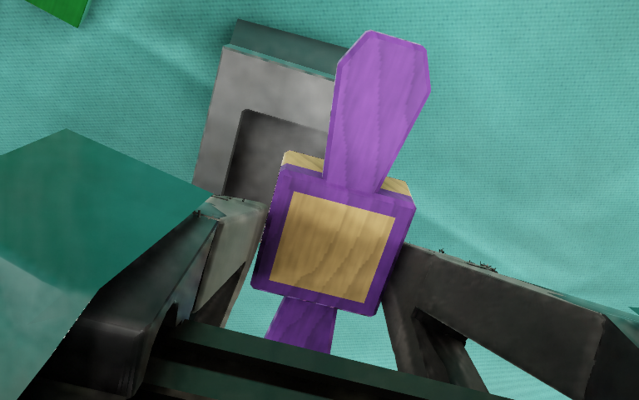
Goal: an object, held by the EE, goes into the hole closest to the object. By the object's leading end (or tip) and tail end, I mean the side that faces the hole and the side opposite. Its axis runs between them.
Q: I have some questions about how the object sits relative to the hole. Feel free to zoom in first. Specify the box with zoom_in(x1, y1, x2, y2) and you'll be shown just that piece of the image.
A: zoom_in(160, 20, 540, 400)
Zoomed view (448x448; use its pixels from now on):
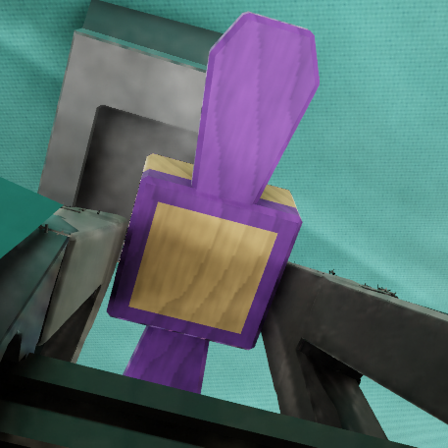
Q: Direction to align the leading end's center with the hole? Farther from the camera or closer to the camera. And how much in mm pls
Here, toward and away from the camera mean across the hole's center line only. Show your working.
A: Leading end at [200, 236], hole at [144, 183]
Gap along the axis ≈ 37.0 mm
Pushed straight in, it lands at [196, 187]
Its miss has a component of 1.6 px farther from the camera
Scale that way ≈ 3.51 px/mm
Offset = 1.6 / 3.51 = 0.5 mm
Answer: 0.5 mm closer
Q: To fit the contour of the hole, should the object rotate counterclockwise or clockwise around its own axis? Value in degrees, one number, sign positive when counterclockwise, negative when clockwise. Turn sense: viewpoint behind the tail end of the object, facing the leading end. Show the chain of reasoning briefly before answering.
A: Across its leading end, its midline runs from [130, 218] to [269, 253]
Matched to the hole, that would run from [130, 216] to [269, 255]
So it's rolled about 1° counterclockwise
Answer: -1
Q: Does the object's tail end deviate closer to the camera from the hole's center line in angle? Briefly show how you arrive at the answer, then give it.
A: Leading end at [200, 236]
10 mm back along its center line: [200, 257]
If it were straight, that would be at [202, 254]
The difference has a component of 3.3 px farther from the camera
At about 4.57 px/mm, that's 3.3 / 4.57 = 0.7 mm
Its tail end leans asin(0.7 / 10) = 4° that way, so its leading end points closer to the camera
Answer: No
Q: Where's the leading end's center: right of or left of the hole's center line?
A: Right
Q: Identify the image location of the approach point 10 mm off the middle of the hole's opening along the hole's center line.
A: [142, 194]
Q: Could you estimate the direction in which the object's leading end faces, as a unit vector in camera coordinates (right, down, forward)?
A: [0.01, -0.39, 0.92]
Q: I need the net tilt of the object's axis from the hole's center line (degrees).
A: 4
